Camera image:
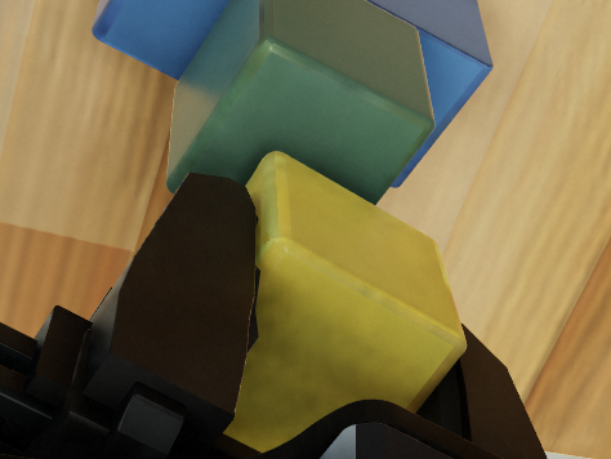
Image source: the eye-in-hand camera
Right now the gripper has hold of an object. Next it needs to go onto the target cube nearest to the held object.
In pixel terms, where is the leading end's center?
(301, 273)

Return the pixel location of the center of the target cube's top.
(298, 161)

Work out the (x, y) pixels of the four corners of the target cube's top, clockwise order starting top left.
(264, 38), (440, 127), (329, 271), (161, 193)

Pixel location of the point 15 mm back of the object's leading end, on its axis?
(305, 325)

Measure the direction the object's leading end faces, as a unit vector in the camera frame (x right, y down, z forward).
[-0.02, -0.38, 0.92]

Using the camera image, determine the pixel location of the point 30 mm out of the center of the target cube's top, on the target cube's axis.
(302, 292)

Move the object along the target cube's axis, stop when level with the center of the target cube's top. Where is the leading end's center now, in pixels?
(300, 235)

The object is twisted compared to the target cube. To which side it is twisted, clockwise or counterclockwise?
Clockwise

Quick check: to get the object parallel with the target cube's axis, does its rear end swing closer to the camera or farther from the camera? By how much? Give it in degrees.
11 deg farther

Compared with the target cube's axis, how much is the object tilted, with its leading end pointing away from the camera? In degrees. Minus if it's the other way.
11

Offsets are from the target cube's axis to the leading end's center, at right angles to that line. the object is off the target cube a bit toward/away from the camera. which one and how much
away, 13.6 mm

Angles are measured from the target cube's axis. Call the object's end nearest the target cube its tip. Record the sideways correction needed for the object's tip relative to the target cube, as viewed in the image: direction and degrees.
Right, 2°

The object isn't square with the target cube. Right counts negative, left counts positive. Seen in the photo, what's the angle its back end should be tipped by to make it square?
2°

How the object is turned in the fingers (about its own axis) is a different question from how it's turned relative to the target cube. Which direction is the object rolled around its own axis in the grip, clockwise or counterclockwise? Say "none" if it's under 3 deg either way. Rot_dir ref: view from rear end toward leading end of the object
none
